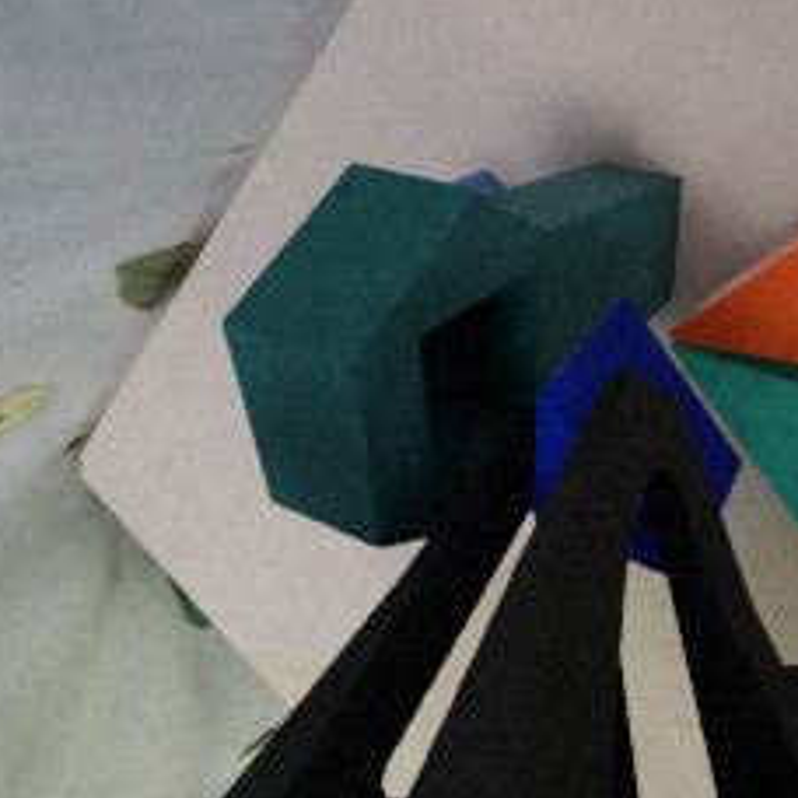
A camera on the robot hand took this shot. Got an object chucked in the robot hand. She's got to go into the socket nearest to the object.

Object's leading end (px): (576,406)
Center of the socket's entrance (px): (487,379)
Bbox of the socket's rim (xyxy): [417, 268, 537, 496]
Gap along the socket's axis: 15.9 mm
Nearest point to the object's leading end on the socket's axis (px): (570,405)
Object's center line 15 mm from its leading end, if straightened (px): (661,433)
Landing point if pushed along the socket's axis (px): (494,380)
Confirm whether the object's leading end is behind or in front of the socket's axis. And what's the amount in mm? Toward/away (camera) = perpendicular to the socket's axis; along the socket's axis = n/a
2.3 mm behind
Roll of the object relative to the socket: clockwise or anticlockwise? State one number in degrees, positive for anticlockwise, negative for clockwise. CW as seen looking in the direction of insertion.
+8
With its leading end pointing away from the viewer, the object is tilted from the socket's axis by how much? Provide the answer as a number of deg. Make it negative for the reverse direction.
-8
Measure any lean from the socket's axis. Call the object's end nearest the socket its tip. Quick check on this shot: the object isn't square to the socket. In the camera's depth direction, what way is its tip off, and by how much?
Toward the camera, 8°
